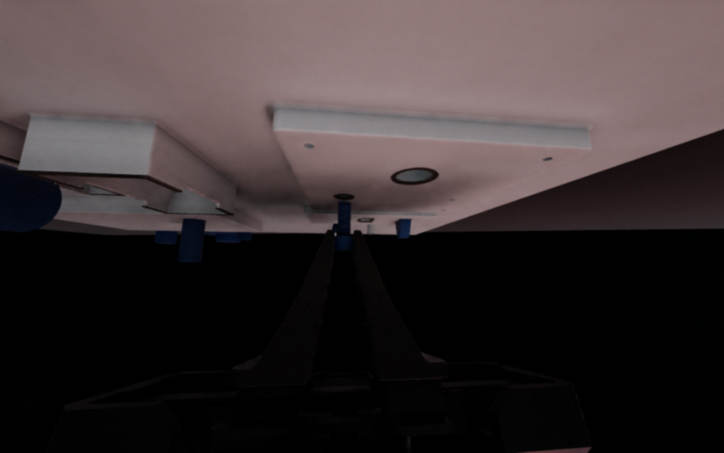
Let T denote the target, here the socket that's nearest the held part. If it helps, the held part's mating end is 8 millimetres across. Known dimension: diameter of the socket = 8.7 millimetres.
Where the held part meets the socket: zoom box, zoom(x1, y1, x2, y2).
zoom(290, 160, 390, 260)
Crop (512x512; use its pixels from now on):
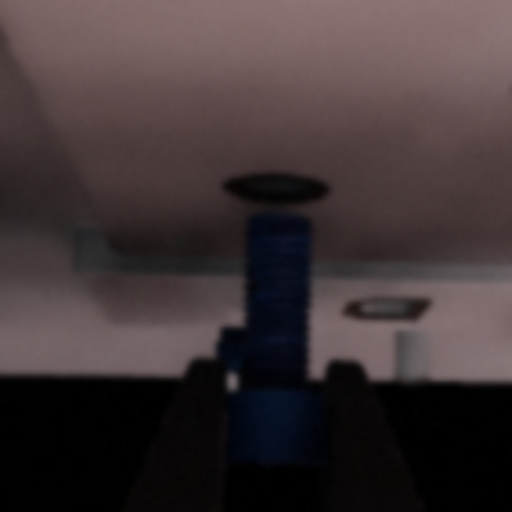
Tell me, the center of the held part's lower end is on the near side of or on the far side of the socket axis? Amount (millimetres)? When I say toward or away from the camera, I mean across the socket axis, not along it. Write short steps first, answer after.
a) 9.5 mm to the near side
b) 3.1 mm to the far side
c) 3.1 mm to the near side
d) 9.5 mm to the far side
Leading end at (279, 220), socket at (276, 189)
Gap along the axis ≈ 4.7 mm
Pushed straight in, it lands at (280, 182)
Its miss has a component of 7.4 px to the near side
Scale that way ≈ 2.36 px/mm
Offset = 7.4 / 2.36 = 3.1 mm
So: c
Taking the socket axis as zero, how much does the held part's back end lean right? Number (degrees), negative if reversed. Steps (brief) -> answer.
Leading end at (279, 220)
20 mm back along its center line: (275, 391)
If it were straight, that would be at (276, 391)
The difference has a component of 1.1 px left
At about 8.7 px/mm, that's 1.1 / 8.7 = 0.1 mm
Its back end leans asin(0.1 / 20) = 0° that way
So: 0
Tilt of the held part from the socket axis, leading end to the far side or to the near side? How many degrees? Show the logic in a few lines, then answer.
If it were straight, the held part would be seen about 76° from end-on
It's seen about 77° from end-on
Its back end leans 77 - 76 = 1° to the far side, so its leading end points to the near side
So: 1° to the near side
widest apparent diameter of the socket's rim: 72 px
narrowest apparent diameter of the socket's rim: 20 px
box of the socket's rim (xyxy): [240, 179, 312, 199]
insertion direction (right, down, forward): [0.01, -0.99, 0.15]
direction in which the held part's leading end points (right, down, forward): [0.01, -0.99, 0.12]
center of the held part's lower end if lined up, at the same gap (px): (276, 227)
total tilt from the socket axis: 2°
